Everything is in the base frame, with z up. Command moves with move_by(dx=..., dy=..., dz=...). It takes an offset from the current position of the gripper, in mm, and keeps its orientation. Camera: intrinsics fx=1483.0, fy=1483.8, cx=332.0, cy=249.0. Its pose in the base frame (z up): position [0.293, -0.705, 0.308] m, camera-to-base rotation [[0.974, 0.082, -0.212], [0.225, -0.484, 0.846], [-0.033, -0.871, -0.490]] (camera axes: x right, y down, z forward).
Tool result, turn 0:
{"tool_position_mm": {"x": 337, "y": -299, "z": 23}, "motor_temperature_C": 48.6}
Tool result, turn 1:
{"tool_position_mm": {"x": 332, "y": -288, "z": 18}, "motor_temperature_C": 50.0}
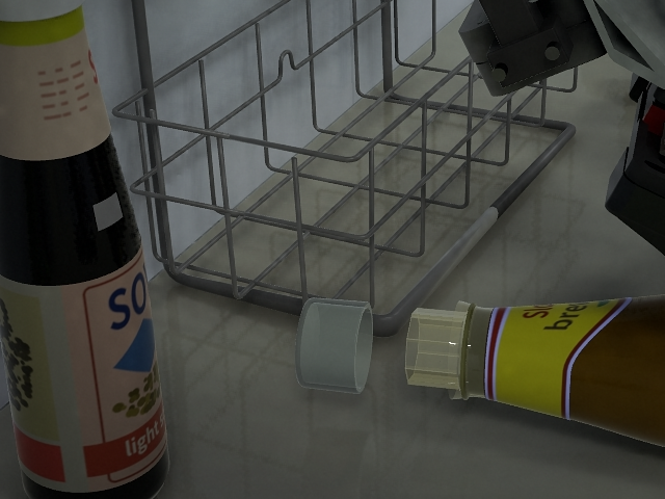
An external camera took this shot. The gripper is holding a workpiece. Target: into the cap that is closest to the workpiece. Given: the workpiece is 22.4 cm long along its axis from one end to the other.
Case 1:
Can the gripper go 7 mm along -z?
move_by(dx=0, dy=0, dz=-7)
